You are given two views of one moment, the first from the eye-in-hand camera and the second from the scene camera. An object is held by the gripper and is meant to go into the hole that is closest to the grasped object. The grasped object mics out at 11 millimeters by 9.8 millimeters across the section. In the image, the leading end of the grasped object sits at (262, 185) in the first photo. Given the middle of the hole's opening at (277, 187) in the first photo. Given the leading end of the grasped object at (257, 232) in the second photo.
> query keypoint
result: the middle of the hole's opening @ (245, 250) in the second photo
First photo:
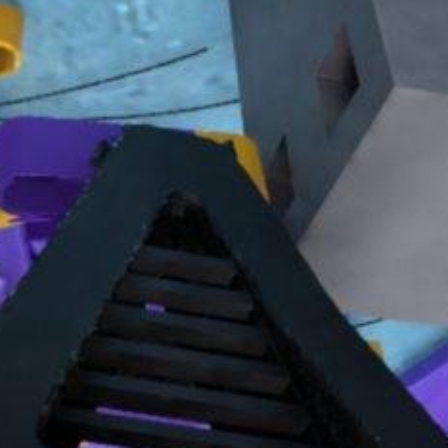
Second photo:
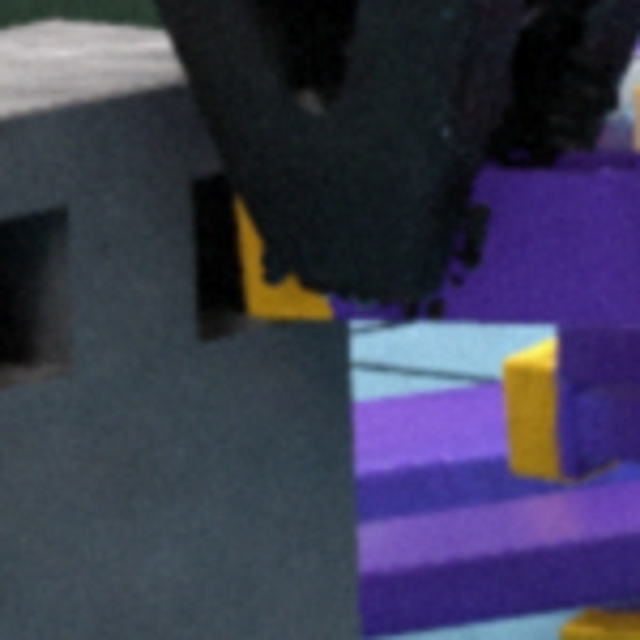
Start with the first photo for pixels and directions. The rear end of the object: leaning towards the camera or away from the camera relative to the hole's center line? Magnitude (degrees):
Towards, 3°
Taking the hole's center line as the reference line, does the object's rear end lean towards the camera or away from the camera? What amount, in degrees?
Towards, 3°
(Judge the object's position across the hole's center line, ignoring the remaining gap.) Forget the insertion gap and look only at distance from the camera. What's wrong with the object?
Too close to the camera.
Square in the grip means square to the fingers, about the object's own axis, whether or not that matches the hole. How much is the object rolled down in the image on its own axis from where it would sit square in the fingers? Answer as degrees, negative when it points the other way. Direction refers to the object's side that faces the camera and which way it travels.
0
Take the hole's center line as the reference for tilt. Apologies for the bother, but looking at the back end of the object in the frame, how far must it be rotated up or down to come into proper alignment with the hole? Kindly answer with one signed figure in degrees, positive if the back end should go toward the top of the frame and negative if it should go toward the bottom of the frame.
+3°
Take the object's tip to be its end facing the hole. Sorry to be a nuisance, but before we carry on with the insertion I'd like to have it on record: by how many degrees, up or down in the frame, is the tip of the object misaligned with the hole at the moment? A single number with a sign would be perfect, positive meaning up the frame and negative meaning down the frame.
+3°
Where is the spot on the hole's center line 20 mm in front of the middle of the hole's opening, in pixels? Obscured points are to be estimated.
(149, 169)
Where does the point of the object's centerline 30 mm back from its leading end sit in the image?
(63, 168)
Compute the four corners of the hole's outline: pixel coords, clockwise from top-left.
(285, 133), (294, 197), (270, 241), (261, 177)
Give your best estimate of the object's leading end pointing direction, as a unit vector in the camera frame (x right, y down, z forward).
[0.98, 0.09, 0.17]
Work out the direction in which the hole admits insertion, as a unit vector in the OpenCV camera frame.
[0.98, 0.15, 0.12]
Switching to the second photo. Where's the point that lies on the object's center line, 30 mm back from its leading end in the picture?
(567, 238)
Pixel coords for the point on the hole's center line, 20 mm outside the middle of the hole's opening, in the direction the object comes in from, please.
(450, 273)
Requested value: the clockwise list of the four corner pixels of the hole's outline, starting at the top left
(191, 178), (292, 157), (298, 319), (198, 343)
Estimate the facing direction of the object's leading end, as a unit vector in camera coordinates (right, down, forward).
[-0.77, 0.01, 0.64]
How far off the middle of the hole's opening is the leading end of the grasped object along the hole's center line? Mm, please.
3.4 mm
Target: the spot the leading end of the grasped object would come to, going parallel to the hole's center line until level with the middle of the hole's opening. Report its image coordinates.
(223, 228)
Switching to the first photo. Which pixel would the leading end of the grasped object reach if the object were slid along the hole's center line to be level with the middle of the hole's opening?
(284, 188)
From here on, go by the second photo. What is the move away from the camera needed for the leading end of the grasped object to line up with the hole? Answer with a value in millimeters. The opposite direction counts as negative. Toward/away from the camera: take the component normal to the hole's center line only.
2.7
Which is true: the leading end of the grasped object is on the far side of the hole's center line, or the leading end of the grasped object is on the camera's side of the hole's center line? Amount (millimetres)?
Camera's side, 2.7 mm
